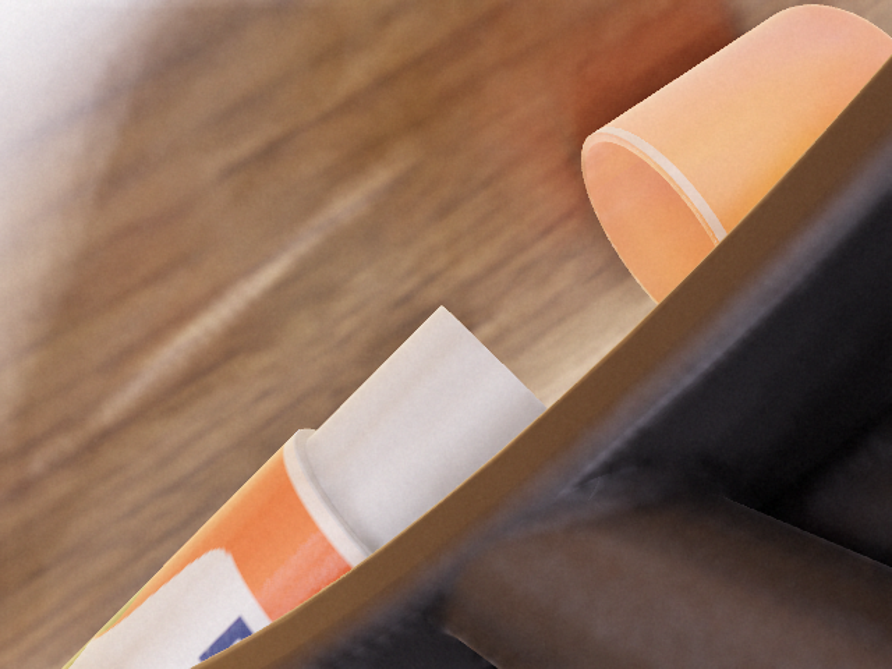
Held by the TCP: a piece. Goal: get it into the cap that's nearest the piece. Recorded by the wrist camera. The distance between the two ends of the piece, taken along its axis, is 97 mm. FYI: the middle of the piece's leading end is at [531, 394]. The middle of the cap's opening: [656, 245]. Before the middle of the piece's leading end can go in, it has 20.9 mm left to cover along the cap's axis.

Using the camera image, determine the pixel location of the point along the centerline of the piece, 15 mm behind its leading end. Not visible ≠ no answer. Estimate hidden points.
[420, 505]
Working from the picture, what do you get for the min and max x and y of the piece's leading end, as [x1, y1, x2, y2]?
[441, 304, 625, 487]
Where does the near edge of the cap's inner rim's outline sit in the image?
[694, 213]
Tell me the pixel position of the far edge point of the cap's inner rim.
[629, 267]
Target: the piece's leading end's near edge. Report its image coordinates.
[538, 399]
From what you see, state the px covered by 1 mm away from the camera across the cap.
3.2
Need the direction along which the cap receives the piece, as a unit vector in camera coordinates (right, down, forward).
[0.83, -0.56, 0.05]
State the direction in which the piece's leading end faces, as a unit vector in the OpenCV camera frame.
[0.70, -0.71, -0.02]
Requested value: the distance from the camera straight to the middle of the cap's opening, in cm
8.4 cm
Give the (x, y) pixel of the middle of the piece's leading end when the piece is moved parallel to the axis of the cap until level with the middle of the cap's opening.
[709, 272]
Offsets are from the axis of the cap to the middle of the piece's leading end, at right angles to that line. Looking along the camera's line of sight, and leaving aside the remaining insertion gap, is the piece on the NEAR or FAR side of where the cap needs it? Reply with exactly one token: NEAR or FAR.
NEAR
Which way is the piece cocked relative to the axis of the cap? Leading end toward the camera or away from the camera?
Toward
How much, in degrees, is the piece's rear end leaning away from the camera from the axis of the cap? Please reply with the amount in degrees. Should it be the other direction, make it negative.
4.6
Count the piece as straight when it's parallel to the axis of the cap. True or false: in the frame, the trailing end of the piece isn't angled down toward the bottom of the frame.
False
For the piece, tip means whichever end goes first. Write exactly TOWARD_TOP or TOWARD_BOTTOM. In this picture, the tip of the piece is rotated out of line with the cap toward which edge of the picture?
TOWARD_TOP
